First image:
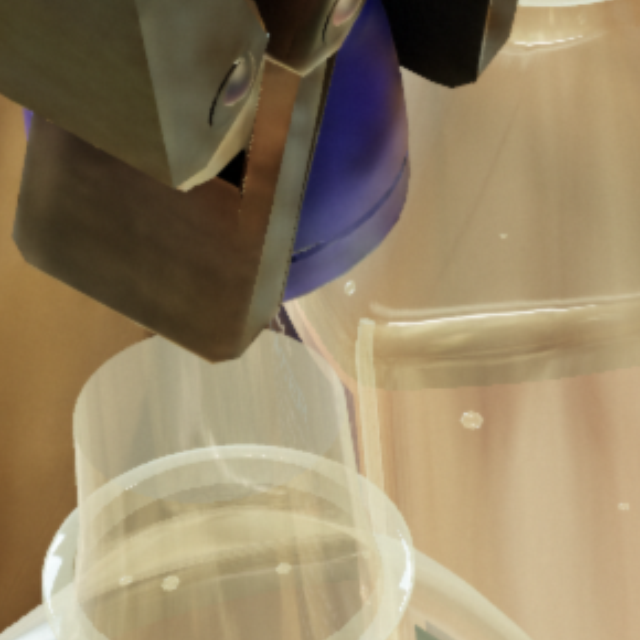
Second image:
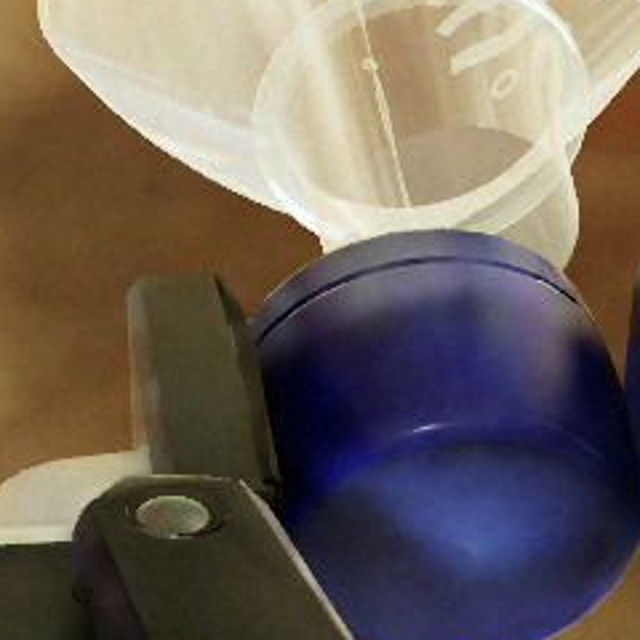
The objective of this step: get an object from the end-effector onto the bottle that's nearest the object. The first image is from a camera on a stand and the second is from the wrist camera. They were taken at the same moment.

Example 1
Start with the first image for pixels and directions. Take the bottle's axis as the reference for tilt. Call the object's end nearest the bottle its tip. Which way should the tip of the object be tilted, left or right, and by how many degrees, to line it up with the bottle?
Left, 3.4 degrees

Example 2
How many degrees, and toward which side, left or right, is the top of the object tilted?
3.4 degrees, left

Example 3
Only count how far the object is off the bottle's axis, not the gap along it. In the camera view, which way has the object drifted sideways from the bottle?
To the right

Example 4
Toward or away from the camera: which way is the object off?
Away from the camera

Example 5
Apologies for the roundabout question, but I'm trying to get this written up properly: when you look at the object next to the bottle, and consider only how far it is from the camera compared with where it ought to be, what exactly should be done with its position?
Move it closer to the camera

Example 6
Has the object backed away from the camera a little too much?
Yes
